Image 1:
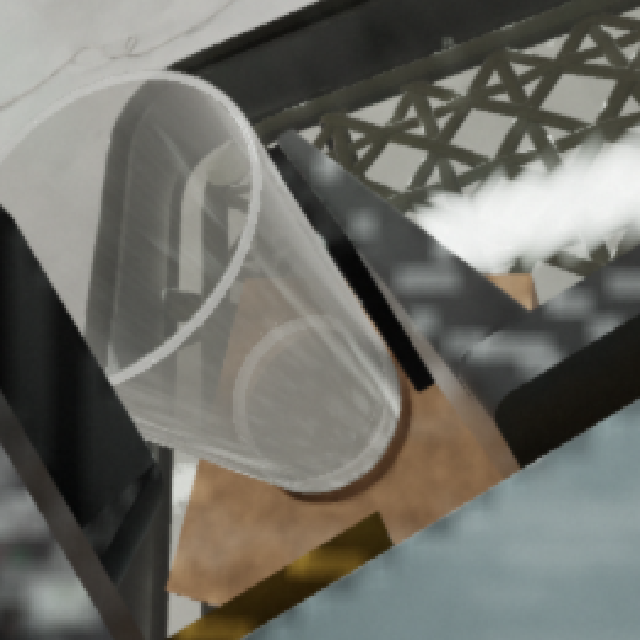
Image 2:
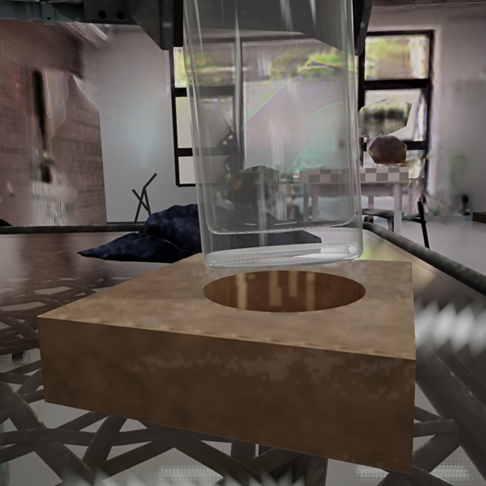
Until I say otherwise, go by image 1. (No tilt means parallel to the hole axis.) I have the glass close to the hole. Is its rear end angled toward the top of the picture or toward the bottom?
Bottom
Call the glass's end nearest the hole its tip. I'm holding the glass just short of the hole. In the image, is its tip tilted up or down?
Up
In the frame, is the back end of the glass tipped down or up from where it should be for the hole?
down
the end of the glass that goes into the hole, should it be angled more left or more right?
right
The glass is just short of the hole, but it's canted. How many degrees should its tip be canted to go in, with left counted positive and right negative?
-4°
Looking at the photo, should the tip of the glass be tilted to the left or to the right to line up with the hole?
To the right.
